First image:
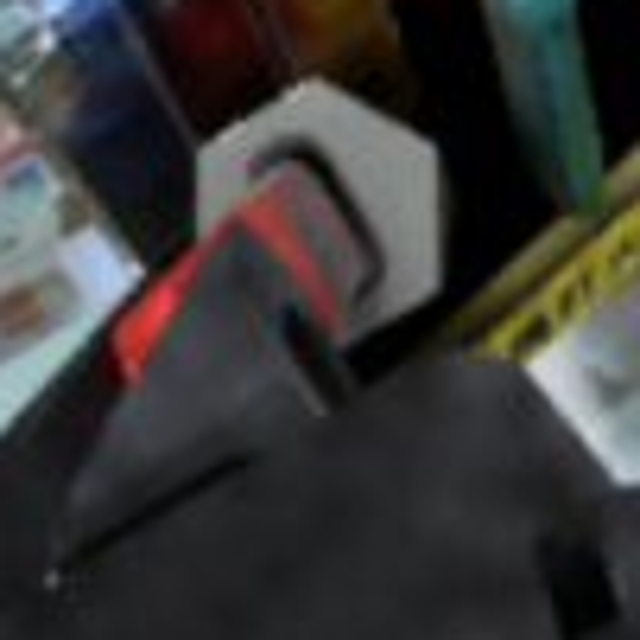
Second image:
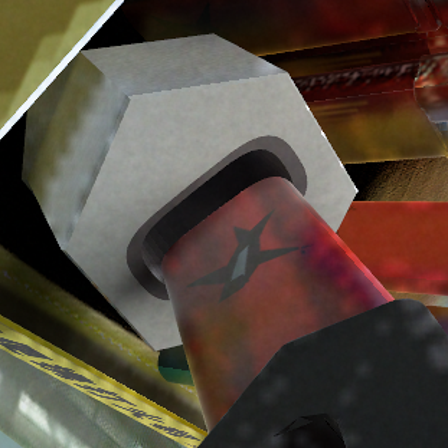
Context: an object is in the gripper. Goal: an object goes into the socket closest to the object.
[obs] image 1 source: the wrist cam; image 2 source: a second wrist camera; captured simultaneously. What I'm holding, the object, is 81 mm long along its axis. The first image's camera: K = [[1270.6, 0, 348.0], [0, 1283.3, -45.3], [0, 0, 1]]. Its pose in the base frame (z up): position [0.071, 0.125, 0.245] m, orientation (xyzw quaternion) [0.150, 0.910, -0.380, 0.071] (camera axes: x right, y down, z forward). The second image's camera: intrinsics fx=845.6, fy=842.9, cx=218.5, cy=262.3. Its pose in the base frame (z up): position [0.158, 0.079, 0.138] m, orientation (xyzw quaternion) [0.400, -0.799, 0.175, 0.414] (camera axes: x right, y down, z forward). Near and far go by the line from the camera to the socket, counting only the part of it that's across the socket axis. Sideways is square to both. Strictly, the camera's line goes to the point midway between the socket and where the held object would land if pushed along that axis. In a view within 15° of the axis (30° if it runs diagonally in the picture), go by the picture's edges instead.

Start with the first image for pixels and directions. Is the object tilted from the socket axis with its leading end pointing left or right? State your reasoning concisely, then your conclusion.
Leading end at (313, 222)
20 mm back along its center line: (292, 254)
If it were straight, that would be at (302, 230)
The difference has a component of 9.9 px left
At about 6.39 px/mm, that's 9.9 / 6.39 = 1.5 mm
Its back end leans asin(1.5 / 20) = 4° that way, so its leading end points right
Answer: right
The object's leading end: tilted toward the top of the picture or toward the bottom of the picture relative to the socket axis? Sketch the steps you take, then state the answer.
Leading end at (313, 222)
20 mm back along its center line: (292, 254)
If it were straight, that would be at (302, 230)
The difference has a component of 24.0 px toward the bottom of the picture
At about 6.63 px/mm, that's 24.0 / 6.63 = 3.6 mm
Its back end leans asin(3.6 / 20) = 10° that way, so its leading end points toward the top of the picture
Answer: up
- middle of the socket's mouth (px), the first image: (316, 219)
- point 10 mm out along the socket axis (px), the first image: (311, 223)
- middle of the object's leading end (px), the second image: (230, 234)
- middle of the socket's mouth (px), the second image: (218, 219)
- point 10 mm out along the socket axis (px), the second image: (243, 245)
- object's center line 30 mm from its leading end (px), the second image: (278, 320)
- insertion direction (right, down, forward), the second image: [-0.35, -0.41, 0.84]
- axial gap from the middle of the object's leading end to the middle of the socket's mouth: 5.7 mm
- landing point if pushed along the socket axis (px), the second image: (217, 220)
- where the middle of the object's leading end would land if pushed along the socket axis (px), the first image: (316, 220)
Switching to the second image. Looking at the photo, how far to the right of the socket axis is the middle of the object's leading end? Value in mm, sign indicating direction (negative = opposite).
-0.2
